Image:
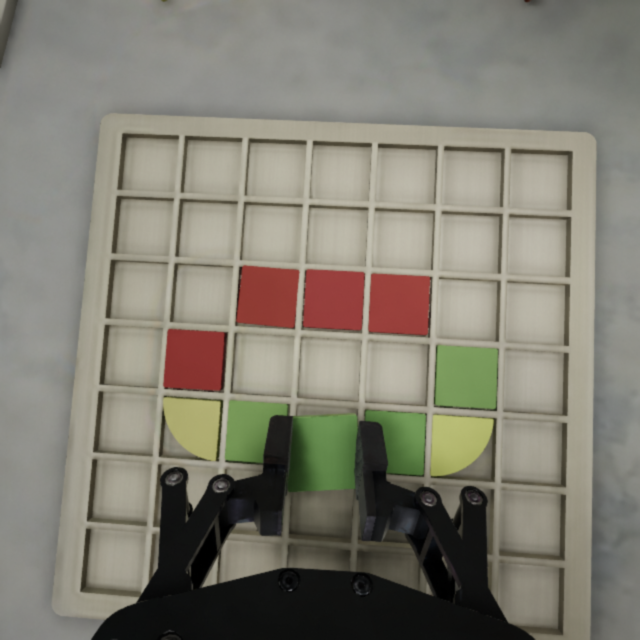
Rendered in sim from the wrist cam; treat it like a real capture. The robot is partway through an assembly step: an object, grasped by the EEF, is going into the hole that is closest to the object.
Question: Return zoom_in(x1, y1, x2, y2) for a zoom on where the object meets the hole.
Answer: zoom_in(220, 360, 380, 520)
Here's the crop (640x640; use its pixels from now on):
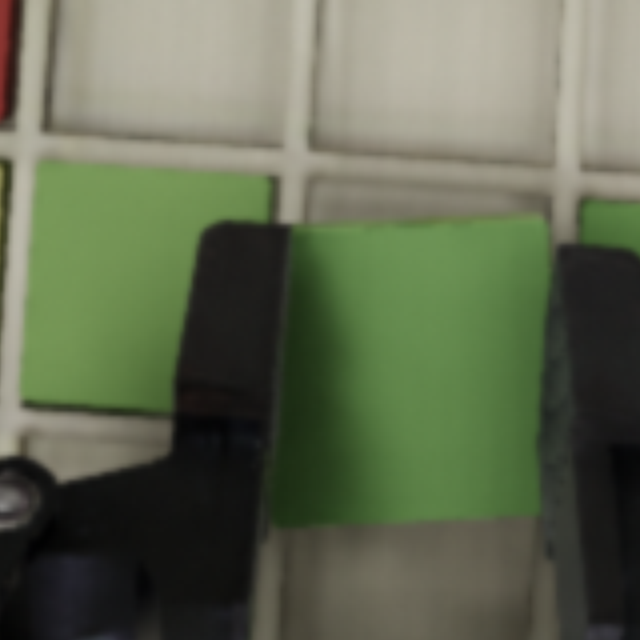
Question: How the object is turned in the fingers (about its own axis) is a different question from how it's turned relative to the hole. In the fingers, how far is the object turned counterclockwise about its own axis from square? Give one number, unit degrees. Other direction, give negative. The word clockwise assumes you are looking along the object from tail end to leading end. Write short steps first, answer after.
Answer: Across its leading end, its midline runs from (267, 369) to (550, 355)
Square in the fingers, that would run from (268, 352) to (550, 371)
So it's rolled about 6° counterclockwise
So: 6
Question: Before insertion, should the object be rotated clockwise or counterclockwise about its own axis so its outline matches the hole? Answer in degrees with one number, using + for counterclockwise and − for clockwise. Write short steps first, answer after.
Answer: Across its leading end, its midline runs from (267, 369) to (550, 355)
Matched to the hole, that would run from (268, 354) to (550, 369)
So it's rolled about 6° counterclockwise
So: -6
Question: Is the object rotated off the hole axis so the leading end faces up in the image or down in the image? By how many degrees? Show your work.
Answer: Leading end at (409, 362)
10 mm back along its center line: (413, 393)
If it were straight, that would be at (406, 394)
The difference has a component of 1.3 px up in the image
At about 12.09 px/mm, that's 1.3 / 12.09 = 0.1 mm
Its tail end leans asin(0.1 / 10) = 1° that way, so its leading end points down in the image
So: down, 1°
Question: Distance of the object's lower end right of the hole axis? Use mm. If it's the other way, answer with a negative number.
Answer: -0.6
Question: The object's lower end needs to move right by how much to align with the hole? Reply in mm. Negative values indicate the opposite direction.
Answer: 0.6
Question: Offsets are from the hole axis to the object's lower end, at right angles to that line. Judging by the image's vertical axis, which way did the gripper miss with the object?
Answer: Up
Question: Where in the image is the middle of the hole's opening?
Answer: (422, 312)
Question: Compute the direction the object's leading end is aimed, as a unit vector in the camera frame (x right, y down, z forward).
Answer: [-0.03, 0.07, 1.00]
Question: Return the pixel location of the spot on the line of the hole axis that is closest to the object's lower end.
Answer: (415, 379)
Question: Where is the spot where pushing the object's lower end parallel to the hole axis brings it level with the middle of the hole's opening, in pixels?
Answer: (416, 297)
